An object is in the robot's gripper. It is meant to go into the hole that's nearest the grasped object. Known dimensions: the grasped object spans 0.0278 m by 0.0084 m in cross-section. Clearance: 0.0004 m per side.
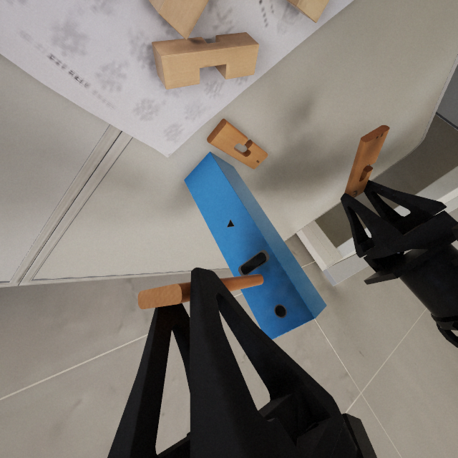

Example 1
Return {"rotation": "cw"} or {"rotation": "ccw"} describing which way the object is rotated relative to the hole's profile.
{"rotation": "cw"}
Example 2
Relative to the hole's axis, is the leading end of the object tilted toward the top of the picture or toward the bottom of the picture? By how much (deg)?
1.0 degrees down
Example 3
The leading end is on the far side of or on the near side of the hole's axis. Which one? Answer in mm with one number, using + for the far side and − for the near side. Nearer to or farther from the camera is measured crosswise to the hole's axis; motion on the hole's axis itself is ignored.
-3.5
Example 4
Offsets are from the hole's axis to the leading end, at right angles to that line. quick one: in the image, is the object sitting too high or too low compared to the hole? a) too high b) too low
b
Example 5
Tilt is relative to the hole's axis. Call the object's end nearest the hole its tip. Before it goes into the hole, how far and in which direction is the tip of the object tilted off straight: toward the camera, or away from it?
3.4° away from the camera
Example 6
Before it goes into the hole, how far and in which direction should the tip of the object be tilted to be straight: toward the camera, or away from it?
3.4° toward the camera
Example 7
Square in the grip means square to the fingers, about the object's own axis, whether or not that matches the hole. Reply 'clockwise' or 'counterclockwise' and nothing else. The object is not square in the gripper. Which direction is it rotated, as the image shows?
clockwise
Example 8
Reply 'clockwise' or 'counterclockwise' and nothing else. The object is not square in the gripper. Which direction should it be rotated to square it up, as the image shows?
counterclockwise
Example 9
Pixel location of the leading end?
[247, 281]
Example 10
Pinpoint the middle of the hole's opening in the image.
[253, 263]
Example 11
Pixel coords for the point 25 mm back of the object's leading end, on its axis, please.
[232, 284]
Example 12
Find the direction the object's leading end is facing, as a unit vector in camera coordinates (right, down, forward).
[0.50, 0.13, 0.85]
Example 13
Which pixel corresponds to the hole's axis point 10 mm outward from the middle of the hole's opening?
[247, 264]
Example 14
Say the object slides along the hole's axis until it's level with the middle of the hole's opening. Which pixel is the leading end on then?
[259, 278]
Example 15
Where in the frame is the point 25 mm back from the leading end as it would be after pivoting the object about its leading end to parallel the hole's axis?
[230, 284]
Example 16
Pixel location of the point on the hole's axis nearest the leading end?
[241, 264]
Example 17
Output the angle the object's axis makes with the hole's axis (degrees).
3.6
